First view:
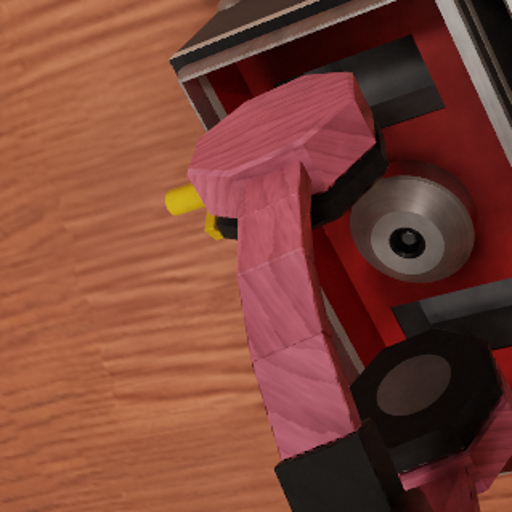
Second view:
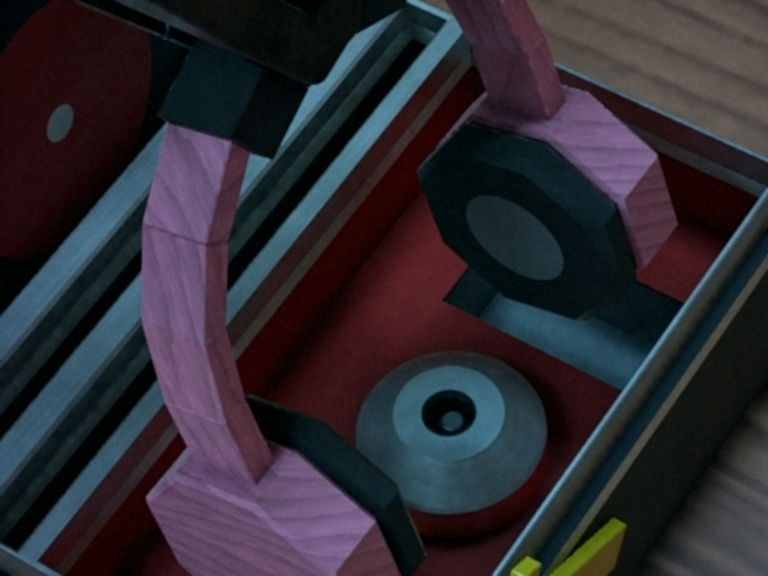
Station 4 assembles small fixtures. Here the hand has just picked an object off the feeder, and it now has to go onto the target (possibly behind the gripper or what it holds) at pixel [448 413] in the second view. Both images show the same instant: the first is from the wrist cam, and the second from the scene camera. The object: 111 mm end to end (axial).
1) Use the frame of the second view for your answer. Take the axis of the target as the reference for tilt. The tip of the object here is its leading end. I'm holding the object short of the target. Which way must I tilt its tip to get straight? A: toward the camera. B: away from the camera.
B
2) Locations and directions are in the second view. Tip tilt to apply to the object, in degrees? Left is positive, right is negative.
+11°
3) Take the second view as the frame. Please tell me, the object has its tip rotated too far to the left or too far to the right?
Too far to the right.
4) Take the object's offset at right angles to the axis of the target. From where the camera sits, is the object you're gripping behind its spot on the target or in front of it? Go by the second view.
In front
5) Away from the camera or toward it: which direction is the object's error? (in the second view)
Toward the camera.
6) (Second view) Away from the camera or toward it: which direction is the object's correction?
Away from the camera.
